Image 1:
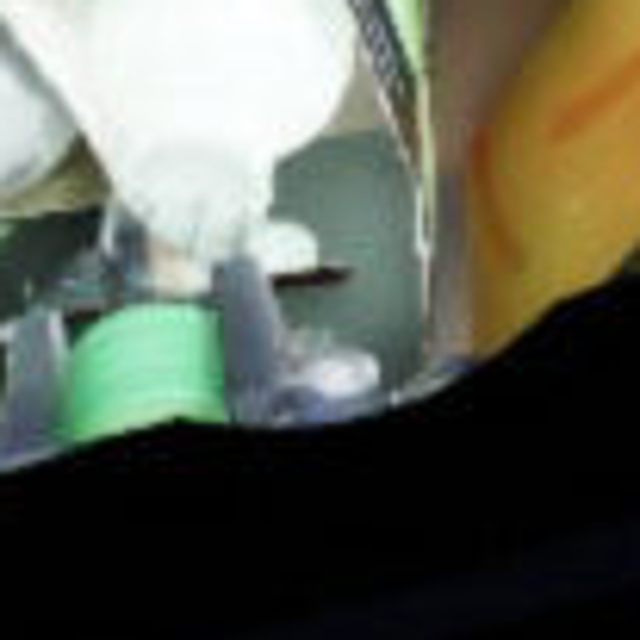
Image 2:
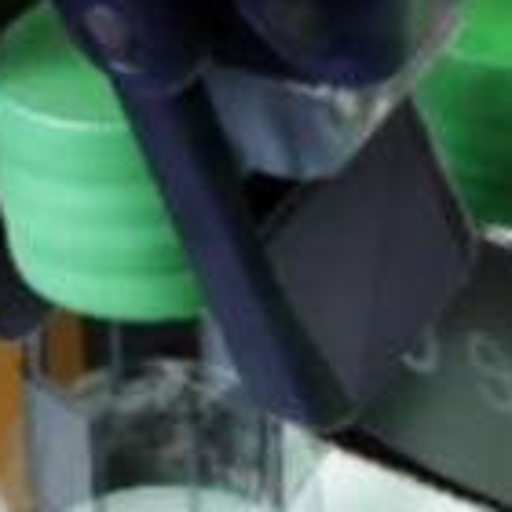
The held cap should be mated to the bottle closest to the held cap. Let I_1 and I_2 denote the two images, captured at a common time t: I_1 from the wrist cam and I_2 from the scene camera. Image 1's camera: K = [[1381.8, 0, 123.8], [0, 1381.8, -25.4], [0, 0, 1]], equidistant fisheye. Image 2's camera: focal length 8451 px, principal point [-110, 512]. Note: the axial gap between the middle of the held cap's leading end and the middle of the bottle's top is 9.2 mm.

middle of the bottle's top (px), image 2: [149, 338]
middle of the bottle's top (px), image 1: [170, 304]
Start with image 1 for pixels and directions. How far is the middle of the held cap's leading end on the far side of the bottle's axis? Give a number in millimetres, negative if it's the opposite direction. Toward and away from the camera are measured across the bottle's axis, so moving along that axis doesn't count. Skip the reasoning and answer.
2.7
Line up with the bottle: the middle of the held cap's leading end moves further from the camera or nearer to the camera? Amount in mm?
nearer, 2.7 mm
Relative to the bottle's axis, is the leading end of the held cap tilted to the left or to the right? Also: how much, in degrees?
left, 12°
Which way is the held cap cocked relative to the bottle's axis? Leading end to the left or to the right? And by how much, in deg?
left, 12°
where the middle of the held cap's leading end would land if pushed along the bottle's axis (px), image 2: [181, 327]
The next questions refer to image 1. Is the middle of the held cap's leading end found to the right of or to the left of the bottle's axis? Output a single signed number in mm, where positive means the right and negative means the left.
0.0
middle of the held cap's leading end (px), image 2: [177, 238]
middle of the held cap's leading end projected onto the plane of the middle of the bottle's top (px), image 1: [167, 317]
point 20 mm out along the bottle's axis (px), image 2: [139, 141]
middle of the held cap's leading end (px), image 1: [158, 361]
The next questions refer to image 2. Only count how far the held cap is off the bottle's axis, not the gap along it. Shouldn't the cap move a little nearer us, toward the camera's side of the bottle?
Yes
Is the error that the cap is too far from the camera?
Yes
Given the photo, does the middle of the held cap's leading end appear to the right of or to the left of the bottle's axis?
right
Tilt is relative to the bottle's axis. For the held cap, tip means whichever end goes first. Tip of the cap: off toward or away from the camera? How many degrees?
Toward, 11°
